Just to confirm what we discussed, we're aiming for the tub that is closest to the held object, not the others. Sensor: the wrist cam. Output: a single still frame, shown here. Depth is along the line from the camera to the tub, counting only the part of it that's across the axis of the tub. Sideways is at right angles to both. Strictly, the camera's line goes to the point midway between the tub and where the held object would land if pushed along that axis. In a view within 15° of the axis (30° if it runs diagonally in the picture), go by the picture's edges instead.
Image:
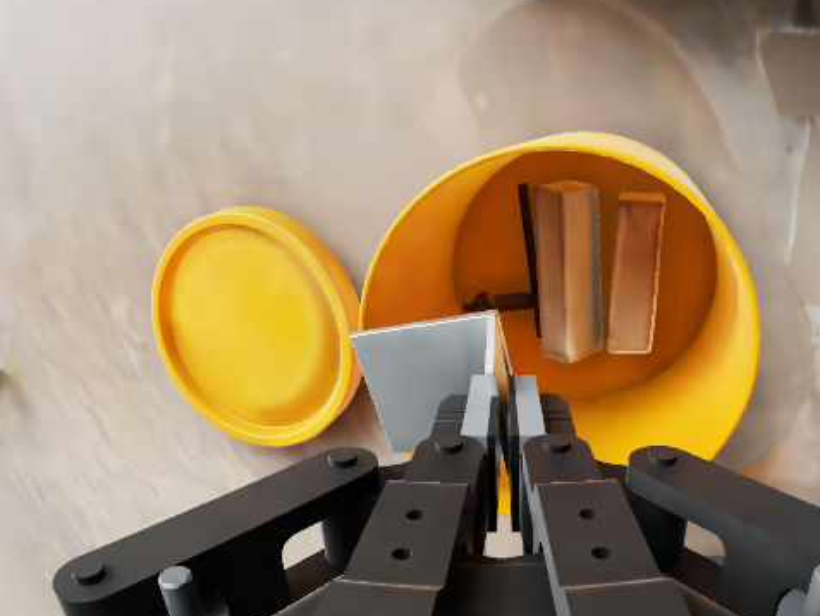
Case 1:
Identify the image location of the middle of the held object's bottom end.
(441, 385)
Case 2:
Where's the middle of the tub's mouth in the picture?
(552, 354)
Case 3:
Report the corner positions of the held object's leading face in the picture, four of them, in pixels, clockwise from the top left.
(351, 333), (497, 305), (526, 434), (392, 455)
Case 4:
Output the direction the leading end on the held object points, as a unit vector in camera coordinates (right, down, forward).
[-0.01, -0.39, 0.92]
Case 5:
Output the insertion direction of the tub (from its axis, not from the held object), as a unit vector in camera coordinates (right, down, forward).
[0.20, -0.33, 0.92]
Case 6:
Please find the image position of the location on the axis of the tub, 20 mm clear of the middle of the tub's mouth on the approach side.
(539, 385)
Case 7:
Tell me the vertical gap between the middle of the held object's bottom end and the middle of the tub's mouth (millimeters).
7.8 mm
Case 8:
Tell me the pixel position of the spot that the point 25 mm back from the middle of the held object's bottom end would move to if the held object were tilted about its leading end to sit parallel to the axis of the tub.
(409, 428)
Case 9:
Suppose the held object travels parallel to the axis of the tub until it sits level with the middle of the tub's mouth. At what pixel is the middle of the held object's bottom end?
(449, 374)
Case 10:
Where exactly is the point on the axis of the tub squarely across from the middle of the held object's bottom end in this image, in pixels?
(547, 366)
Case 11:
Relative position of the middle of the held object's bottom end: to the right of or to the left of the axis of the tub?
left
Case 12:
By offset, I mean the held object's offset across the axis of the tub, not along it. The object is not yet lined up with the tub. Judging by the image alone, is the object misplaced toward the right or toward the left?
Toward the left
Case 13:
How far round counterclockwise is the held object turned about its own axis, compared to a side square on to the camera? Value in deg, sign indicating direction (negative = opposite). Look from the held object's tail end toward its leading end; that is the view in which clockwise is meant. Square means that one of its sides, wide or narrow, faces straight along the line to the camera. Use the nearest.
25
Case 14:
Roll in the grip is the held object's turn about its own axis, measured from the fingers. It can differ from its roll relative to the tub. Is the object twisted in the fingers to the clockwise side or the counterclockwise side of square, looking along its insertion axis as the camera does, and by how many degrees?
the counterclockwise side, 12 degrees
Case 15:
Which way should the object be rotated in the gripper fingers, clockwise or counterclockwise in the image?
Clockwise
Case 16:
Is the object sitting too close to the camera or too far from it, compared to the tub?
Too far
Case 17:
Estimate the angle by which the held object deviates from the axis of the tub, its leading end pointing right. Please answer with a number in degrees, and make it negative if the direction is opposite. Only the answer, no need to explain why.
-12
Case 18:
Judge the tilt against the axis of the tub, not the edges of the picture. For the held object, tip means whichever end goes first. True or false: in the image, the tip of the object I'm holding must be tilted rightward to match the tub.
True
